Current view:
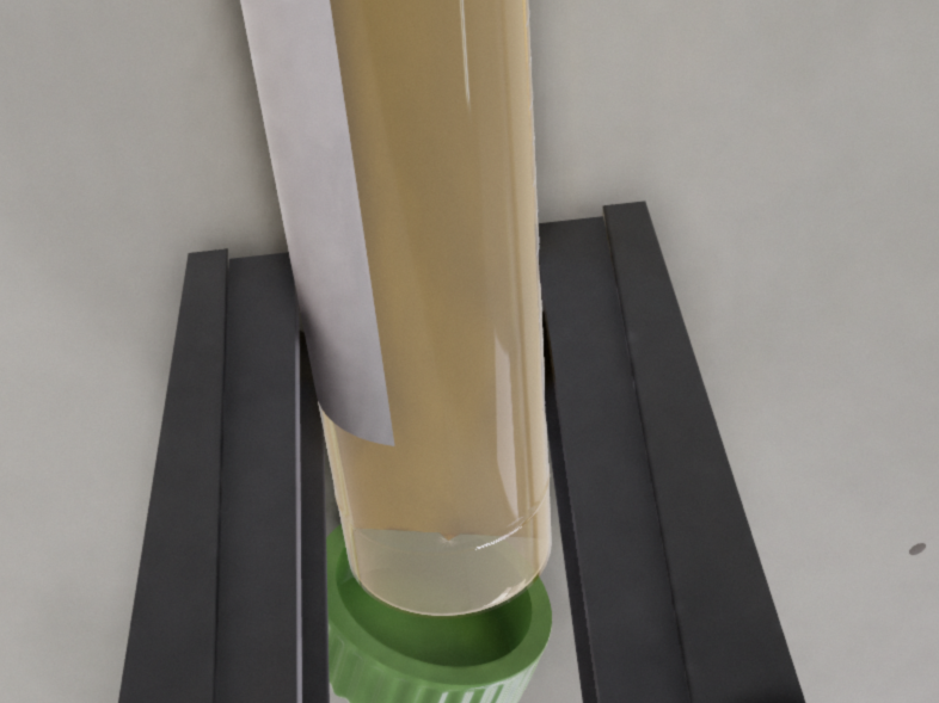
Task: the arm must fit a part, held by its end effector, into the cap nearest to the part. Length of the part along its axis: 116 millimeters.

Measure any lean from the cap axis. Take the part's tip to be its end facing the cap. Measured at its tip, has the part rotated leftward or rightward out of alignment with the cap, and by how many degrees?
Rightward, 18°
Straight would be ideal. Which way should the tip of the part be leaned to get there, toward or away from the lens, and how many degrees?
Toward the lens, 7°
